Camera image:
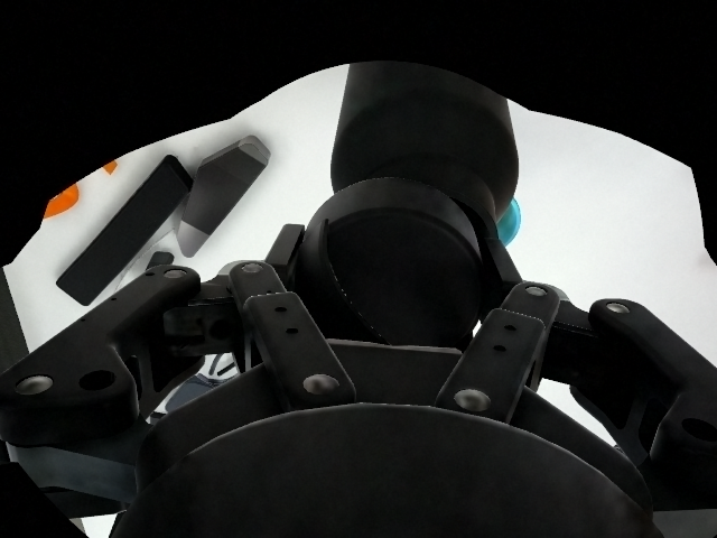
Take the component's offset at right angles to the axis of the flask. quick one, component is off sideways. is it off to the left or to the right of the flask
to the left
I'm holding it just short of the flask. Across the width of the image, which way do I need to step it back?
To the right.
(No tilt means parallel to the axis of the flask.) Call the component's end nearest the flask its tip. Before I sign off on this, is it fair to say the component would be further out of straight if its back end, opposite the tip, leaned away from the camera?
No
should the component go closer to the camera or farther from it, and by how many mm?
farther from the camera, 0.9 mm
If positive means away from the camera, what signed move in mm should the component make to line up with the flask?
+0.9 mm
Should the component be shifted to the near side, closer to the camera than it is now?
No
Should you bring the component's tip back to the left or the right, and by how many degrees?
The right, 2°
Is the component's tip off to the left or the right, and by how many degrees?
The left, 2°
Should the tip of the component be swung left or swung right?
It should be swung right.
